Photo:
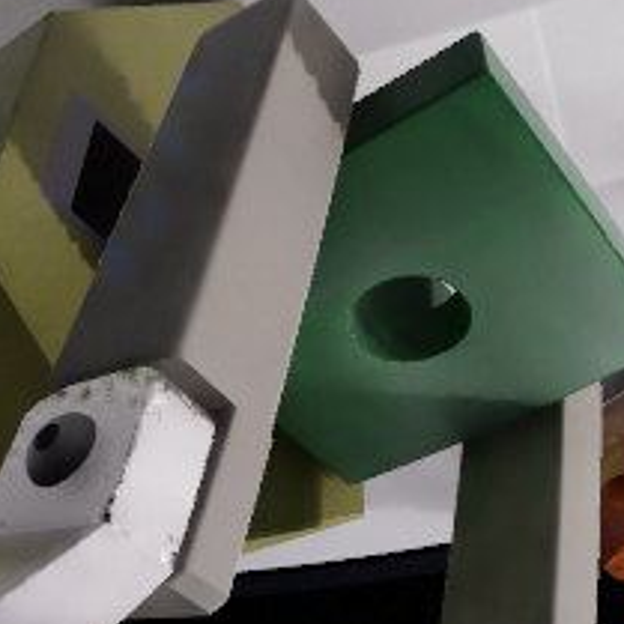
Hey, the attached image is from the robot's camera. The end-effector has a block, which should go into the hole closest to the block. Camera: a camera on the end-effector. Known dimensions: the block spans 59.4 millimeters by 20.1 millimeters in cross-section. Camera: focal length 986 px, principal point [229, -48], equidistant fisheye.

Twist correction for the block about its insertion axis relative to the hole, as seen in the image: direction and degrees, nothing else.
counterclockwise 5°

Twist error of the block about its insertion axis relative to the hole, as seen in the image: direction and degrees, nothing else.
clockwise 5°

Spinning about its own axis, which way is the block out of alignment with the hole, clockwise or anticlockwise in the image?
It's out clockwise.

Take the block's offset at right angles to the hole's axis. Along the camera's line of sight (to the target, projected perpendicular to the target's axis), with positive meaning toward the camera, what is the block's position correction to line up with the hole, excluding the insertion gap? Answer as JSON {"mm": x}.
{"mm": -3.5}

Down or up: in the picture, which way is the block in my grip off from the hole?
down
